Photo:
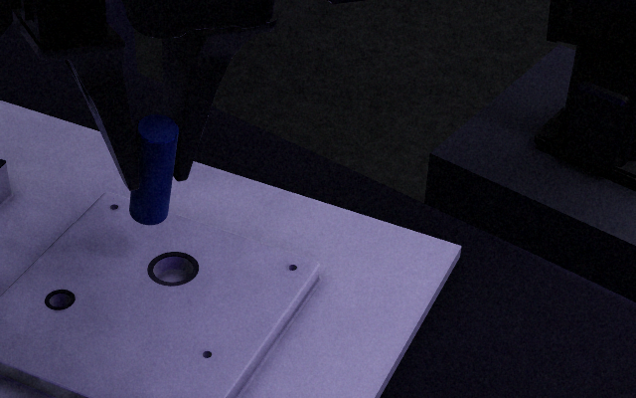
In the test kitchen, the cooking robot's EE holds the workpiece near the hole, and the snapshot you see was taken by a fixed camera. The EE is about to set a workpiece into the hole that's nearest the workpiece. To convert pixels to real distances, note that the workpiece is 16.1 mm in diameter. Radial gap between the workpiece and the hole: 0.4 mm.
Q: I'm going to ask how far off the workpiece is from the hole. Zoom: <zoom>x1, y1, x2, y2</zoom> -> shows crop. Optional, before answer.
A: <zoom>30, 40, 280, 290</zoom>
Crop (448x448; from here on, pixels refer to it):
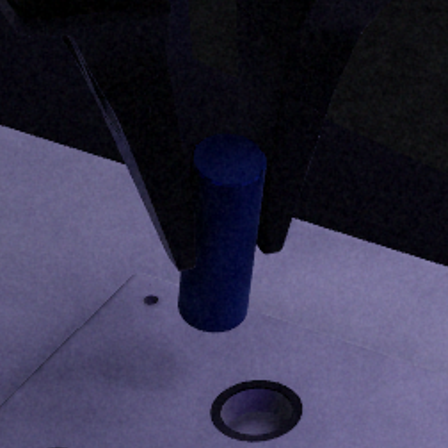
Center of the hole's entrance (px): (256, 410)
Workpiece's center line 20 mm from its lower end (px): (219, 249)
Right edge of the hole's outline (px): (292, 407)
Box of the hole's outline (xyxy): [220, 386, 292, 434]
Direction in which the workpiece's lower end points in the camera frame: [-0.18, 0.66, 0.73]
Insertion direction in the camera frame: [-0.03, 0.78, 0.62]
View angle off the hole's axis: 48.1 deg
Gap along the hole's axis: 28.5 mm
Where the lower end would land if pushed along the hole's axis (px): (220, 399)
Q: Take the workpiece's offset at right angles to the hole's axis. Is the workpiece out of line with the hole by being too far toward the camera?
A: No
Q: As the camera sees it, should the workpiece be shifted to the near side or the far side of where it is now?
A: the near side
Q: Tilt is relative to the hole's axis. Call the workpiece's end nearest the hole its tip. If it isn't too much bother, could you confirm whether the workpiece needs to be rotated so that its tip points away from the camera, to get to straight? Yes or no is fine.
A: No
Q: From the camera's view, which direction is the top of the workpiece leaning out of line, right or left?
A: Right
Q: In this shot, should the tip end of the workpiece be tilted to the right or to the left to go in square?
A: It should be tilted to the right.
